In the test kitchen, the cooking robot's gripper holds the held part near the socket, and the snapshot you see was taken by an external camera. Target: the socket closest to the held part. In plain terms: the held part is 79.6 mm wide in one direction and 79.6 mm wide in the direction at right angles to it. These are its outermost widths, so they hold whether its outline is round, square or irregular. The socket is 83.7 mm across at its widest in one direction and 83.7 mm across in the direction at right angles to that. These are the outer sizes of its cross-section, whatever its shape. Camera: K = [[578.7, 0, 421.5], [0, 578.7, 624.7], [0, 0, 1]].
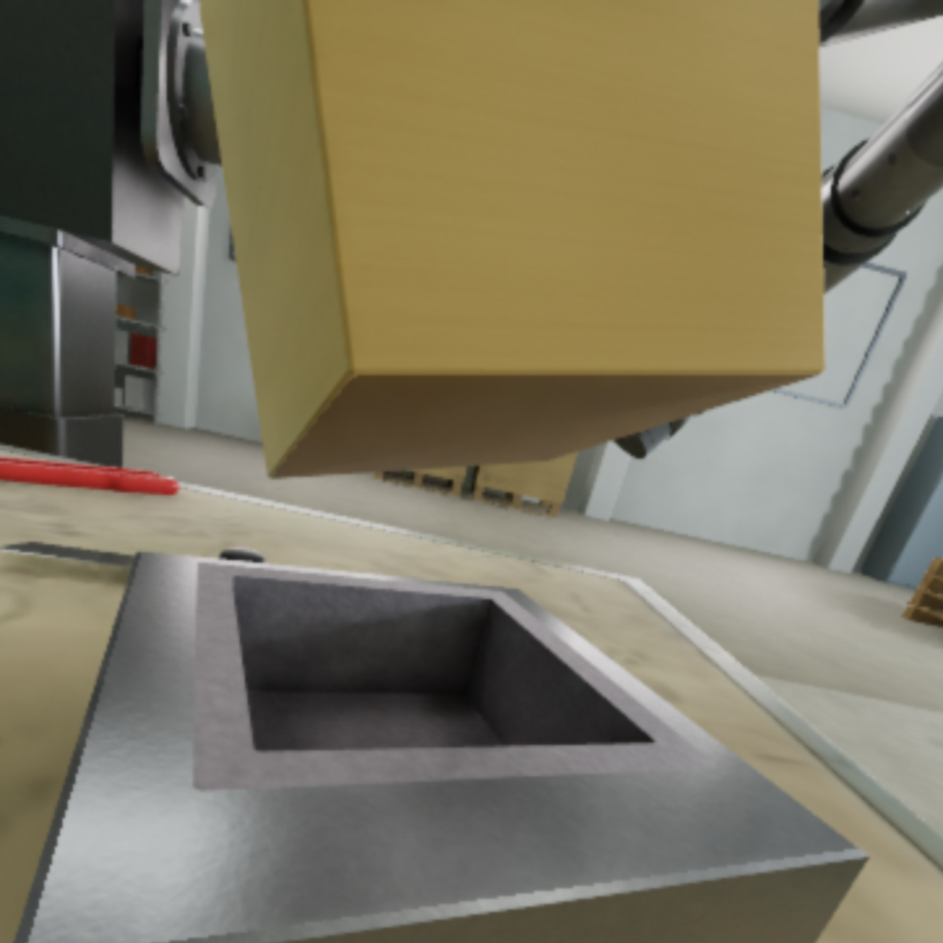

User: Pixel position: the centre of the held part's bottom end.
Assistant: (492, 436)
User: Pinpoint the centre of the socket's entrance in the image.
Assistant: (415, 647)
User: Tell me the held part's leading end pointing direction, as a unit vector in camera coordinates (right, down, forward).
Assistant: [0.11, 0.98, 0.13]
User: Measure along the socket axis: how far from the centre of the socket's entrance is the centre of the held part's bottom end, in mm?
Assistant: 52.6 mm
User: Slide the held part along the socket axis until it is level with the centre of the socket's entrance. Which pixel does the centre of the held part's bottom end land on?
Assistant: (435, 668)
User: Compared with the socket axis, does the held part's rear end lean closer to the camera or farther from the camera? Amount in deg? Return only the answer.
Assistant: farther, 12°
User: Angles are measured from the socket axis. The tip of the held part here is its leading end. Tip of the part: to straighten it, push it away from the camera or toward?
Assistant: Away
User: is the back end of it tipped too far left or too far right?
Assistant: left
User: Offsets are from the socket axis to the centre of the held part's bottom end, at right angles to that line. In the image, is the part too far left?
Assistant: No
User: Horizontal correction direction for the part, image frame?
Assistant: left
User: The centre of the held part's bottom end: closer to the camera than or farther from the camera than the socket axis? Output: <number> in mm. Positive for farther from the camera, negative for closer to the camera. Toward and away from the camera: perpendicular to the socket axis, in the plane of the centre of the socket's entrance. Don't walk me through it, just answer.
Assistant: -9.2
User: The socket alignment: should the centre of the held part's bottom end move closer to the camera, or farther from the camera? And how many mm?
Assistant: farther, 9.2 mm
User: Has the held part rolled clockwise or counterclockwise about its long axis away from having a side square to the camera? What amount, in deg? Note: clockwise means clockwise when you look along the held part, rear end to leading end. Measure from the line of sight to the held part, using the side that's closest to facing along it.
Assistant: counterclockwise, 29°
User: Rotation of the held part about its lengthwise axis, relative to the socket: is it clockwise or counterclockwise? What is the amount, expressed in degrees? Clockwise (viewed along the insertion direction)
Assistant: counterclockwise, 1°
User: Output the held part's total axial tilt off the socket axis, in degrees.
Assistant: 23°
